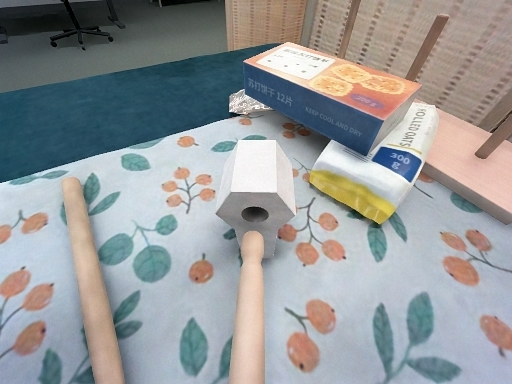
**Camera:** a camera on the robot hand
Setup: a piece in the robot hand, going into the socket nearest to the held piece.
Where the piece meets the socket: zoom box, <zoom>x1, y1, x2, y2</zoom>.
<zoom>140, 180, 290, 330</zoom>
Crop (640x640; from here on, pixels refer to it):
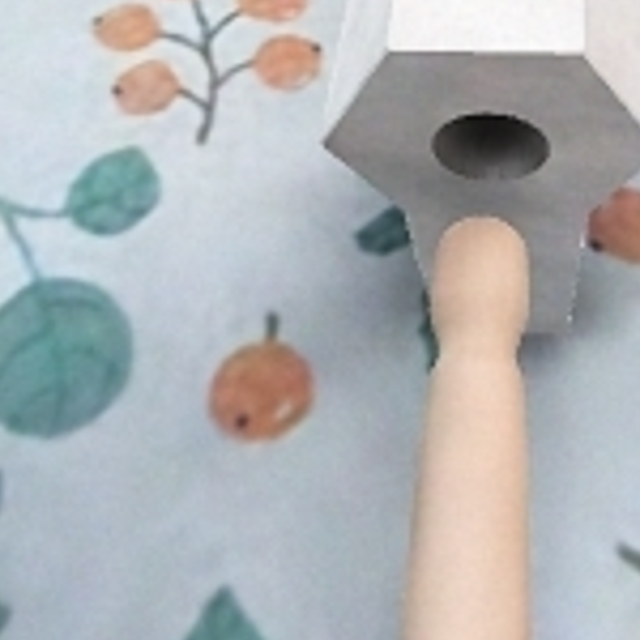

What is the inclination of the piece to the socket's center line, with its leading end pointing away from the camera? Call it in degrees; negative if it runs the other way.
+1.4

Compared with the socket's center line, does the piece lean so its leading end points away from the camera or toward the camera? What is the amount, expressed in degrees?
Away, 1.4°

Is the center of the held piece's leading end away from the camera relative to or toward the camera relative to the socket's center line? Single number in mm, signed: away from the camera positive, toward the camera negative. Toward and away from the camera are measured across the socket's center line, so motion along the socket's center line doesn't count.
+9.8
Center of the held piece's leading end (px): (482, 222)
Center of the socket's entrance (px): (490, 148)
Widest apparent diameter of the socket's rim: 119 px
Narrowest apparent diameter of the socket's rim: 68 px
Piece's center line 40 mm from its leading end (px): (471, 479)
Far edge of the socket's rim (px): (488, 181)
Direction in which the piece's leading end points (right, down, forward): [0.03, -0.74, 0.67]
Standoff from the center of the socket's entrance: 7.7 mm
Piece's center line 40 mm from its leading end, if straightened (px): (466, 481)
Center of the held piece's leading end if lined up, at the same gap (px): (488, 189)
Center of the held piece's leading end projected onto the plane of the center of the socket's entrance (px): (485, 182)
